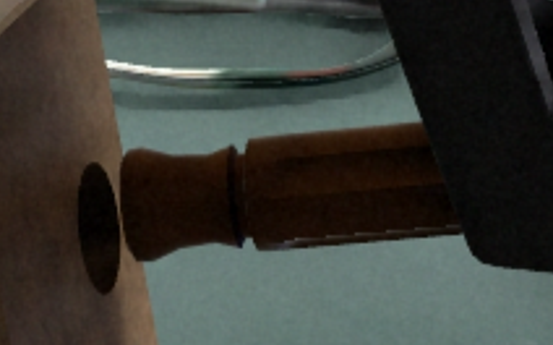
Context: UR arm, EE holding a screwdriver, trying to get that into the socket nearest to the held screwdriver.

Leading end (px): [129, 206]
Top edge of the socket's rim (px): [93, 161]
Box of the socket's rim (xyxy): [77, 162, 120, 294]
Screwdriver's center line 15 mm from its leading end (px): [308, 189]
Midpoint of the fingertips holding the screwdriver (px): [545, 224]
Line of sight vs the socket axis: 71.8°
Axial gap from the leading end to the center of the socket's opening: 3 mm
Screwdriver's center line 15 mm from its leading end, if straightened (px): [304, 188]
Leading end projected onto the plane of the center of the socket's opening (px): [97, 209]
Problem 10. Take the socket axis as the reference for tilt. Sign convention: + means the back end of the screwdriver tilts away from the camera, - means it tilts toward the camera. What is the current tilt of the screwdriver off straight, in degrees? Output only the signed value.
+7.3
